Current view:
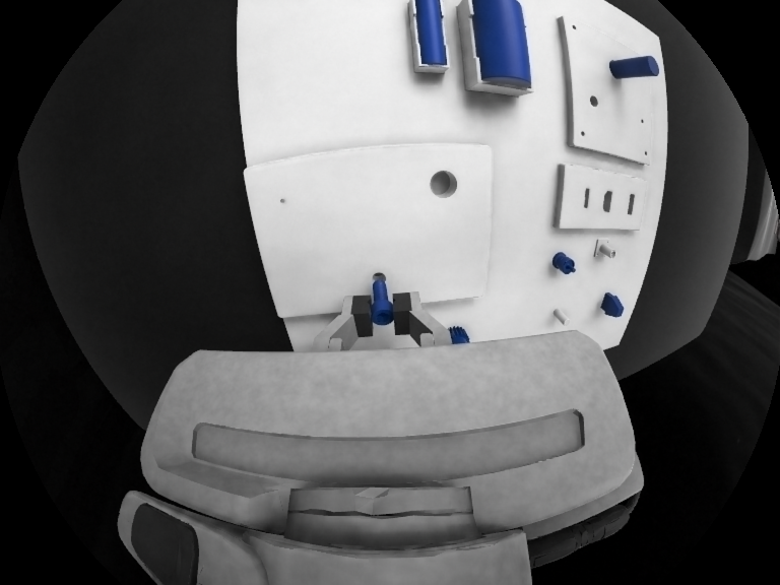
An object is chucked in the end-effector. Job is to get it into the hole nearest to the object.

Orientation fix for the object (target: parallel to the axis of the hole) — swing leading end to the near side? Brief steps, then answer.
Leading end at [379, 285]
20 mm back along its center line: [382, 307]
If it were straight, that would be at [381, 301]
The difference has a component of 6.4 px to the far side
At about 1.54 px/mm, that's 6.4 / 1.54 = 4.2 mm
Its tail end leans asin(4.2 / 20) = 12° that way, so its leading end points to the near side
Answer: No

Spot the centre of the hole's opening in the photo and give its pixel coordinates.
[378, 279]

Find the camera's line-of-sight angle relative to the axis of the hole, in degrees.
26°

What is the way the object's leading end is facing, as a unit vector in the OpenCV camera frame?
[-0.10, -0.65, 0.75]

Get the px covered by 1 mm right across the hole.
1.5

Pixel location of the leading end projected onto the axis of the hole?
[379, 287]

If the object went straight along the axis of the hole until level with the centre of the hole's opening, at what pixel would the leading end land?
[378, 277]
